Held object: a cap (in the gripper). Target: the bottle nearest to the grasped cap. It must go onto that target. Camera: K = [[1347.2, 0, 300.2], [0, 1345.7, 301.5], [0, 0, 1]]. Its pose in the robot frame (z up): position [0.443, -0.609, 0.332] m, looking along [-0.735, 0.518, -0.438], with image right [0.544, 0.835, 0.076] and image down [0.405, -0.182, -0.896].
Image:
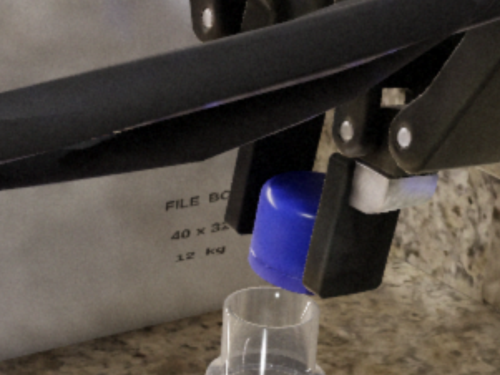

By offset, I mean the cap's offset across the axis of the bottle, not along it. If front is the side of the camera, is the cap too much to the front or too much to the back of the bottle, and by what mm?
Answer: Too much to the back, 6.7 mm.

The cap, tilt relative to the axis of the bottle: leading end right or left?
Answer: Left

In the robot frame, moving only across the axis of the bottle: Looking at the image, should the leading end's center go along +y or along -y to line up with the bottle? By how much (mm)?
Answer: 10.3 mm -y

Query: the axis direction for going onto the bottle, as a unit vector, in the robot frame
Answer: [0.00, 0.00, -1.00]

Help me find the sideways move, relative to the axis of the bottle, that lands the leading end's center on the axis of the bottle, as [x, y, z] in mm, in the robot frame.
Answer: [1.0, -10.3, 0.0]

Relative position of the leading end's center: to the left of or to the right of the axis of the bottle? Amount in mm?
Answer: 7.9 mm right

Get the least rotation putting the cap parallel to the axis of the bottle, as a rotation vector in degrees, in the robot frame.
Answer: [3, -5, 0]

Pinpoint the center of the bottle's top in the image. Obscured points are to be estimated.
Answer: [271, 307]

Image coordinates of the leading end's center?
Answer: [305, 267]

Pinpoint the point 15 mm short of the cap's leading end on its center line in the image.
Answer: [315, 216]

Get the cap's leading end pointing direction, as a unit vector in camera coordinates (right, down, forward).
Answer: [-0.17, 0.86, 0.47]

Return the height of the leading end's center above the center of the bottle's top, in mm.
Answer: 9.2

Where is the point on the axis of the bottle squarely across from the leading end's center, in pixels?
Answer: [274, 275]

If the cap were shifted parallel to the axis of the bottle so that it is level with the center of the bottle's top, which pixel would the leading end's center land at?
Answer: [303, 298]

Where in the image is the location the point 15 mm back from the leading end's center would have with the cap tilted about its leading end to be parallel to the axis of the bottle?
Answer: [310, 214]
